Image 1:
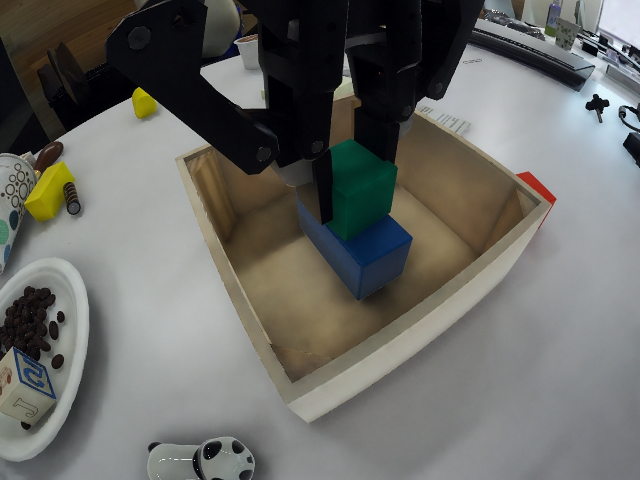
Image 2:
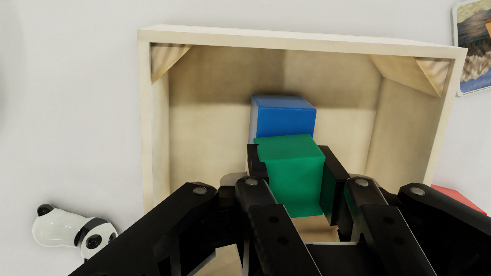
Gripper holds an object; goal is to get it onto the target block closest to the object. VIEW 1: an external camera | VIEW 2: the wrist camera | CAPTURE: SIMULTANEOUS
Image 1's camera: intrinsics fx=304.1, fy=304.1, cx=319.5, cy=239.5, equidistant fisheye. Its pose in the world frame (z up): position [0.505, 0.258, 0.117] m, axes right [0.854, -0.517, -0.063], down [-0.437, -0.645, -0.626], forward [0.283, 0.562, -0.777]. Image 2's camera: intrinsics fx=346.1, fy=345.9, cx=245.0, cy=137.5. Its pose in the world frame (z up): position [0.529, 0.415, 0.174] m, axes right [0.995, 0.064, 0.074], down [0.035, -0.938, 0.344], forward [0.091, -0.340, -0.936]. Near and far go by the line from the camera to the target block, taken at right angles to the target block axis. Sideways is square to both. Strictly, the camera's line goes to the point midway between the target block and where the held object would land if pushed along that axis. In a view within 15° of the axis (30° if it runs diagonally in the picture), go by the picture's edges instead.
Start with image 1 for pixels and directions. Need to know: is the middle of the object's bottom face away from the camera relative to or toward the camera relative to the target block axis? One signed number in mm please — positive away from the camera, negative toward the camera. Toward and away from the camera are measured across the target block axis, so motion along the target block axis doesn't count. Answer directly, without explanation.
0.6

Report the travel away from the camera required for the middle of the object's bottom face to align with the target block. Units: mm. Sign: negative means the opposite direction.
-0.6

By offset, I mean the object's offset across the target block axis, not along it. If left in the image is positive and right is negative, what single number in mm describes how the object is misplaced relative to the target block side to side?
+0.8 mm

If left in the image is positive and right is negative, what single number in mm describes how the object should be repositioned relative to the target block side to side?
-0.8 mm

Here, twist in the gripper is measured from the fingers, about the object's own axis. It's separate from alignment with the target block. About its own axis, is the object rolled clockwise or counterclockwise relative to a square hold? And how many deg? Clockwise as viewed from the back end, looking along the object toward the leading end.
5° counterclockwise

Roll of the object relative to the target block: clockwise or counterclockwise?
counterclockwise

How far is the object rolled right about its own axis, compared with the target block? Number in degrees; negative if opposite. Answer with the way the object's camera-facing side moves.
7

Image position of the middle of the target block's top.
x=350, y=210

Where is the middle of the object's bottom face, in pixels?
x=348, y=208

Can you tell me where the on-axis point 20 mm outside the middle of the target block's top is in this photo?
x=350, y=178

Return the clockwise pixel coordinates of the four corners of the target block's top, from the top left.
x=293, y=188, x=340, y=168, x=414, y=237, x=362, y=268

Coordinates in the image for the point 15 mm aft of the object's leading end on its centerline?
x=348, y=185

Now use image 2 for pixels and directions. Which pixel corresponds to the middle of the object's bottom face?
x=281, y=162

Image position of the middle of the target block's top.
x=282, y=164

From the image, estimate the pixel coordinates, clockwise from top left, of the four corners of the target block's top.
x=258, y=106, x=317, y=109, x=303, y=214, x=249, y=213

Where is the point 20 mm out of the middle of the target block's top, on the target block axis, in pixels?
x=289, y=181

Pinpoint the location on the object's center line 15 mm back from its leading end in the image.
x=287, y=176

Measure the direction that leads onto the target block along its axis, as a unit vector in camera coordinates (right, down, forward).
[-0.07, -0.34, 0.94]

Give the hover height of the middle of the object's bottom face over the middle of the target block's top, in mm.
0.7

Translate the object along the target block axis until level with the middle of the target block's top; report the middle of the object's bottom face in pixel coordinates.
x=281, y=162

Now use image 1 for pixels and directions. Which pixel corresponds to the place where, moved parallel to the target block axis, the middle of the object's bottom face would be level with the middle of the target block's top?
x=348, y=209

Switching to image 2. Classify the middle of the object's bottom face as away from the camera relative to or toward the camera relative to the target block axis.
toward

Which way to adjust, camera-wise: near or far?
Far.
